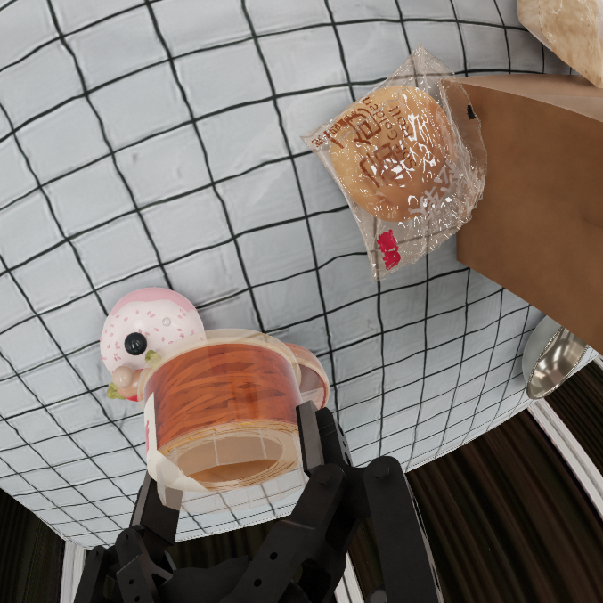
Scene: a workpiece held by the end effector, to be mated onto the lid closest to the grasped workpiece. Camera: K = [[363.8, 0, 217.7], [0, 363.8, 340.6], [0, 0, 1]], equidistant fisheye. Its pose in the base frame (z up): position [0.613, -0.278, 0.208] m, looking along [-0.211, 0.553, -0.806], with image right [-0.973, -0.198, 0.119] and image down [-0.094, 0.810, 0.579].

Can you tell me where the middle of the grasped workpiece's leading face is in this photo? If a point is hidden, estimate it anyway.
(218, 383)
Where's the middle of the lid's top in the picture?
(273, 406)
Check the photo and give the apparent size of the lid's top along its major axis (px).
120 px
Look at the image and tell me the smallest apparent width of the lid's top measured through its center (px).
80 px
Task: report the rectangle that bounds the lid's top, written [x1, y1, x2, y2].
[213, 359, 329, 444]
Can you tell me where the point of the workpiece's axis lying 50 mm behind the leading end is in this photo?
(234, 473)
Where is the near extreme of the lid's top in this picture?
(264, 361)
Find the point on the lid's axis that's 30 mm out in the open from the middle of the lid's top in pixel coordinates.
(285, 444)
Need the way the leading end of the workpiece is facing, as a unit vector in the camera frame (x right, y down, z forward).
[-0.13, -0.73, 0.67]
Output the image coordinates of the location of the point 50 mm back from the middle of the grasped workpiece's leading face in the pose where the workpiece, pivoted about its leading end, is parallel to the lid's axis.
(233, 462)
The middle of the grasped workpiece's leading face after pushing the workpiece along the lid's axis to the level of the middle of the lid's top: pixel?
(216, 370)
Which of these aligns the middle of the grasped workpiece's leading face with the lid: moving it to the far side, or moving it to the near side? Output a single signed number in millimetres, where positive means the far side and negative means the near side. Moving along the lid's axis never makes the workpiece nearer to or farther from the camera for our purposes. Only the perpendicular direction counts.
+39.8
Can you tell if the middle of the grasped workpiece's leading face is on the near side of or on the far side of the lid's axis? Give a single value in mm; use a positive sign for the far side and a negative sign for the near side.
-39.8
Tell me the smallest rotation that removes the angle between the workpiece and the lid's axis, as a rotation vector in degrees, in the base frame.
[11, 3, 0]
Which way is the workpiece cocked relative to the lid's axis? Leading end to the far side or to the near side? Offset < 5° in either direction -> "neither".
near side
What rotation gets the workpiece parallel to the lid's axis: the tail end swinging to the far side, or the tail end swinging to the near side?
near side
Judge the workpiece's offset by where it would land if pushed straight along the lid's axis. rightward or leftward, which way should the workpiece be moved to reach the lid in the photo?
rightward
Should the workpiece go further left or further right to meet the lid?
right
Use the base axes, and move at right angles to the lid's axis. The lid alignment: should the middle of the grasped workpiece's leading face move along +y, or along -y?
+y
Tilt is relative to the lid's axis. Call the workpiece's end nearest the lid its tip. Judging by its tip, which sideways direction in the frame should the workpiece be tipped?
Left
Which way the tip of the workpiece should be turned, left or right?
It should be turned to the left.
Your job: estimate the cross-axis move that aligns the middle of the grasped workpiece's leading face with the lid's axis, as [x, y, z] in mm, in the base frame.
[-40.6, 25.0, 0.0]
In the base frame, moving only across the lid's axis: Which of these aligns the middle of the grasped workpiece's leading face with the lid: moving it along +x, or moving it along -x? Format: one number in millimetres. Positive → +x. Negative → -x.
-40.6
